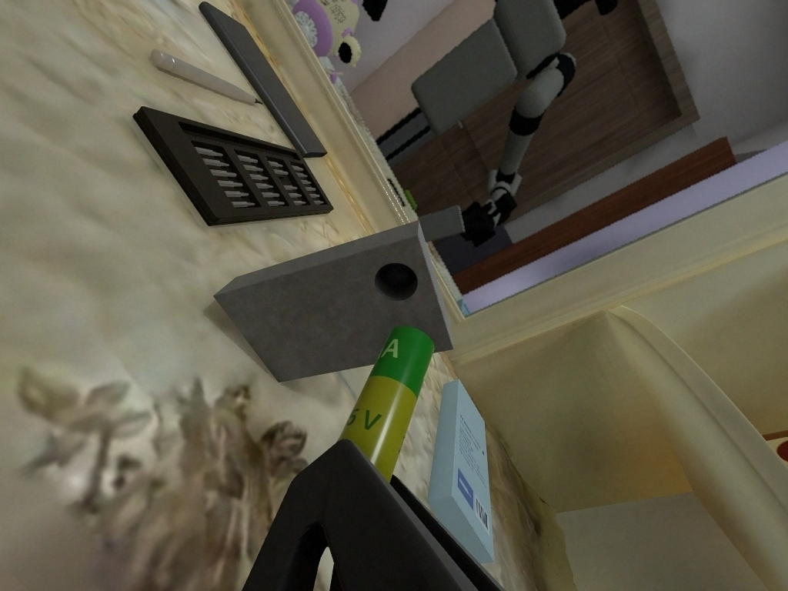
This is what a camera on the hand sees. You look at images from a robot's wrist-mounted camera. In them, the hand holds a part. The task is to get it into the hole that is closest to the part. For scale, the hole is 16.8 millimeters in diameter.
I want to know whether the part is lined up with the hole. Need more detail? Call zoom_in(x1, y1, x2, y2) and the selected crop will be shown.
zoom_in(310, 210, 570, 470)
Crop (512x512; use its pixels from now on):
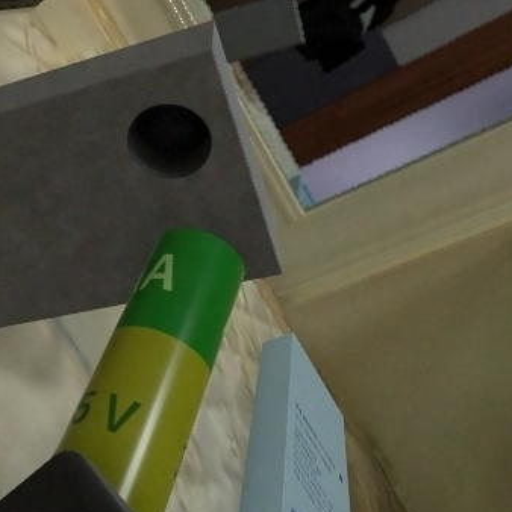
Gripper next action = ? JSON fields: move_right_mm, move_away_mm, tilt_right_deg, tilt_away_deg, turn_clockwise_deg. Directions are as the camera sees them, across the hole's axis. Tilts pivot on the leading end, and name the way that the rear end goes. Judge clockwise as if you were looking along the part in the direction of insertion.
{"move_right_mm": -8.0, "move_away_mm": -1.9, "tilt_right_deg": 14, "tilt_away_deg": -14, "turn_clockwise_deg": 0}
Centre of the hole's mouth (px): x=169, y=142
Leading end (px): x=202, y=252
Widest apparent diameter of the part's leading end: 92 px
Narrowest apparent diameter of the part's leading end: 53 px
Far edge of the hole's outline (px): x=165, y=178
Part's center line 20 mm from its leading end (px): x=154, y=369
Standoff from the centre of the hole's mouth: 29.8 mm
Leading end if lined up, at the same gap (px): x=151, y=236
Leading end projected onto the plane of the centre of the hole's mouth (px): x=208, y=156
